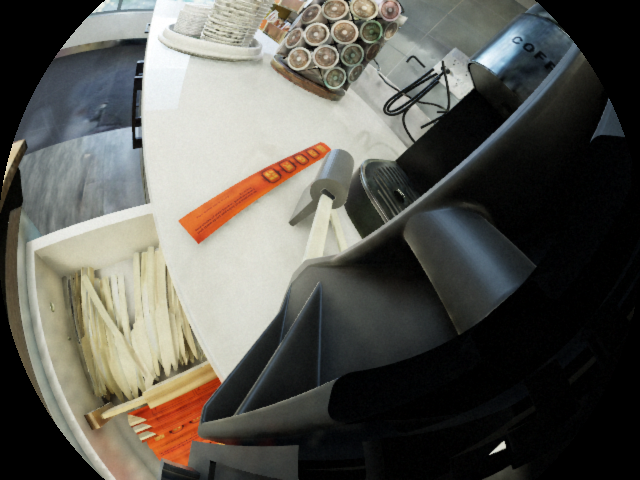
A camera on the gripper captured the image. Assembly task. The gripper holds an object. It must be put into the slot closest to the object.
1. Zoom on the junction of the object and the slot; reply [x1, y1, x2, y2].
[260, 150, 360, 250]
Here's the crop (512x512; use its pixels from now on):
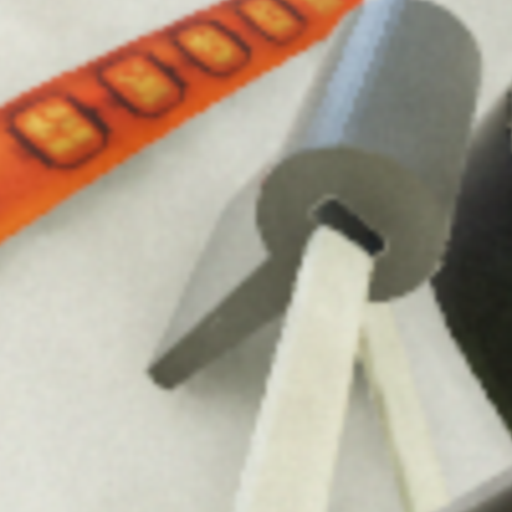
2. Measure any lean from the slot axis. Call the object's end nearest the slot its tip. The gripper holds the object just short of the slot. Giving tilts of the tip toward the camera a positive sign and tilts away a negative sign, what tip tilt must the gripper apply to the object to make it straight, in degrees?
+4.5°
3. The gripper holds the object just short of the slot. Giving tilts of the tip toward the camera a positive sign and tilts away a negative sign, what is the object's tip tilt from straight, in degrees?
-4.5°
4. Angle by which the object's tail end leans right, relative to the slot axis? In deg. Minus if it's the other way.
3.0
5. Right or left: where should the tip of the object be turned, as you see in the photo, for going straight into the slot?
right
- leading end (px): (342, 244)
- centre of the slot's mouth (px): (349, 229)
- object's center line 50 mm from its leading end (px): (281, 508)
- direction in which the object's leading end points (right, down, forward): [0.15, -0.69, 0.70]
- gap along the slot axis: 3.8 mm
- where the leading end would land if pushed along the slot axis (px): (348, 228)
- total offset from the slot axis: 0.3 mm
